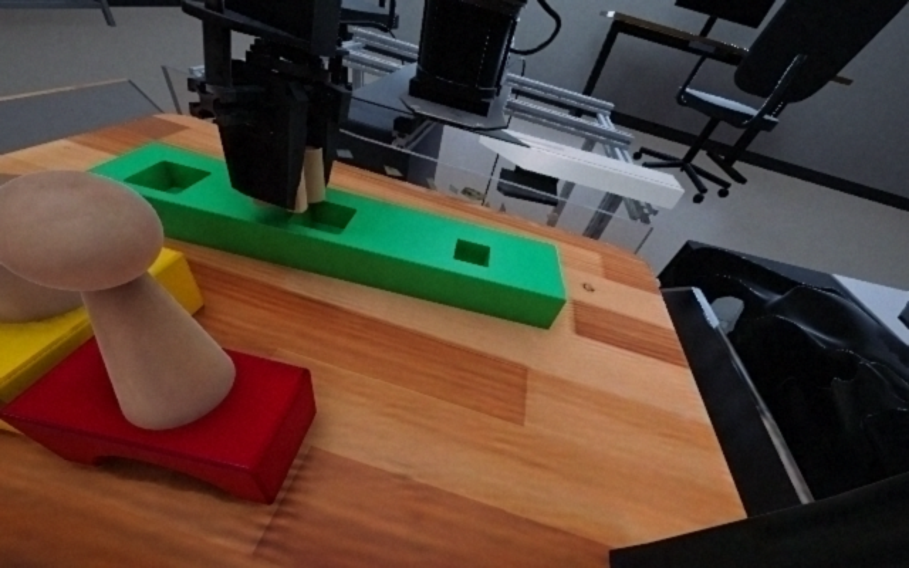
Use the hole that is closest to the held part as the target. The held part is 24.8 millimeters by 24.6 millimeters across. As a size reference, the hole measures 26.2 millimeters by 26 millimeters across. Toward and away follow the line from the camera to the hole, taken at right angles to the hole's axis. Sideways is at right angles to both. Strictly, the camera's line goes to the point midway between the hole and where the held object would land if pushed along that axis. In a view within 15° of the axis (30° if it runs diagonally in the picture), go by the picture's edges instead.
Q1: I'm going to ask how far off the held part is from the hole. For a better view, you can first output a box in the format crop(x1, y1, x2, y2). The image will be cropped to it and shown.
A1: crop(200, 70, 470, 340)
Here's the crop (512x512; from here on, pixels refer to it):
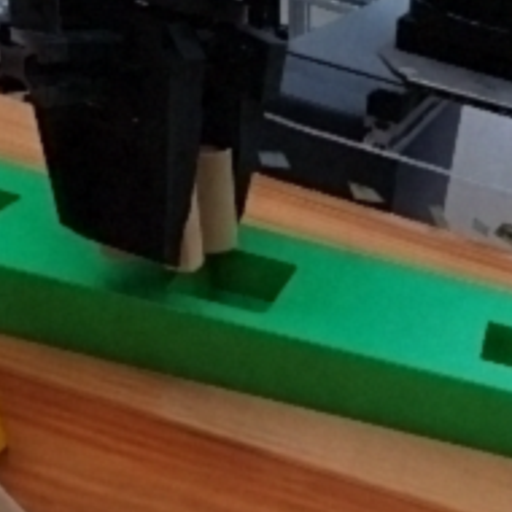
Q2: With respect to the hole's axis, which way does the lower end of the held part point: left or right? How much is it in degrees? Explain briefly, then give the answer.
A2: Lower end at (172, 250)
10 mm back along its center line: (167, 212)
If it were straight, that would be at (167, 215)
The difference has a component of 0.3 px left
At about 4.46 px/mm, that's 0.3 / 4.46 = 0.1 mm
Its top leans asin(0.1 / 10) = 1° that way, so its lower end points right
Answer: right, 1°
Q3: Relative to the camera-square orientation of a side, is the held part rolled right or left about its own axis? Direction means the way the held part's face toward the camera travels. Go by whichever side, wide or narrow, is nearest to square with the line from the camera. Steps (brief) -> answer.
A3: Across its lower end, its midline runs from (127, 242) to (217, 259)
Square to the camera, that would run from (117, 251) to (223, 250)
So it's rolled about 34° left
Answer: left
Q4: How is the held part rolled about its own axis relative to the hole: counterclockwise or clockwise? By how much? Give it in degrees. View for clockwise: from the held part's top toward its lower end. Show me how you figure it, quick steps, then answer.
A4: Across its lower end, its midline runs from (127, 242) to (217, 259)
Matched to the hole, that would run from (125, 243) to (219, 258)
So it's rolled about 4° clockwise
Answer: clockwise, 4°
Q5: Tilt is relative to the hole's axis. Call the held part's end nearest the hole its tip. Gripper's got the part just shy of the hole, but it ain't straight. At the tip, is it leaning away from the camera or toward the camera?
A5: Toward
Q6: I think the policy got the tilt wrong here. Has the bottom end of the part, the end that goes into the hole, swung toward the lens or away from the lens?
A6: toward
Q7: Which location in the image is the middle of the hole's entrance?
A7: (235, 276)
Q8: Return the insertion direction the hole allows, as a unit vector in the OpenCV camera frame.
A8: [-0.21, 0.72, 0.66]
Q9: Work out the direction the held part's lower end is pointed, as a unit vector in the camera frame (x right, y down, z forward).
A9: [-0.13, 0.84, 0.52]
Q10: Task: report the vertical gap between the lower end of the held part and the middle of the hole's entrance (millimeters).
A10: 4.9 mm
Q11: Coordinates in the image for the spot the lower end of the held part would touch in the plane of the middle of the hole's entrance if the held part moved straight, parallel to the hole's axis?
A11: (174, 267)
